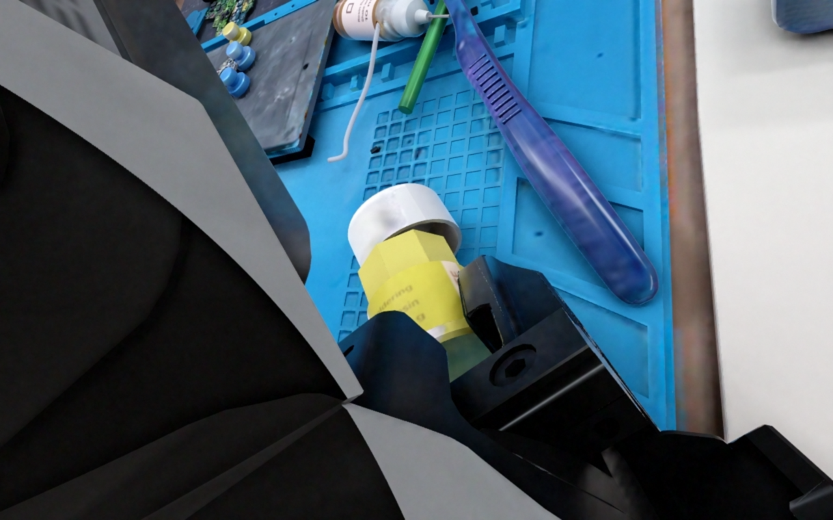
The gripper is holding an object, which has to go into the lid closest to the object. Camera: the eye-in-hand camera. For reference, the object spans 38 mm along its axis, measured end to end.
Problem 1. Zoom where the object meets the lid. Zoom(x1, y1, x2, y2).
zoom(310, 180, 530, 400)
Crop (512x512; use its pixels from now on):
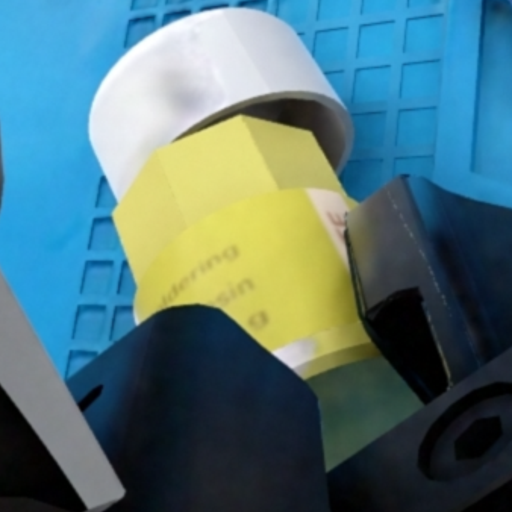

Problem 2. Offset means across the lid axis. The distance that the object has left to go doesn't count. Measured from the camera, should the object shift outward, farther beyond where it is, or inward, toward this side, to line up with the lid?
Outward

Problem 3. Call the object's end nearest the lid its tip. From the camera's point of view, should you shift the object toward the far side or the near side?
The far side

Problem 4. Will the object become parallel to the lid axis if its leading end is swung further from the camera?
no

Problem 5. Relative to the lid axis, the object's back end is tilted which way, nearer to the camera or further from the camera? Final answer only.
nearer

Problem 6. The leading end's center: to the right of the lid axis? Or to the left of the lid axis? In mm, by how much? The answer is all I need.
4 mm left

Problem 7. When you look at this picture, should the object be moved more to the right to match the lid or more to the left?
right

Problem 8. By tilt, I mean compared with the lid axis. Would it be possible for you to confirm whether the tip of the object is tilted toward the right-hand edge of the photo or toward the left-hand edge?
It is tilted toward the right-hand edge.

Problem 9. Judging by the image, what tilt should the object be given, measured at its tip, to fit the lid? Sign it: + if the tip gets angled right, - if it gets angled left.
-3°
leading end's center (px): x=221, y=198
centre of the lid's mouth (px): x=244, y=180
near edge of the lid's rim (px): x=213, y=119
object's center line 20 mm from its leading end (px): x=273, y=313
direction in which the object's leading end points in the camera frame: [-0.34, -0.71, 0.62]
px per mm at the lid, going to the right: 7.1
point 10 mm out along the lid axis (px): x=274, y=234
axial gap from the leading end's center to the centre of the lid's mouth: 3 mm
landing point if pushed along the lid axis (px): x=213, y=183
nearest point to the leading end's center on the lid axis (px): x=252, y=194
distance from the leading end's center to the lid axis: 5 mm
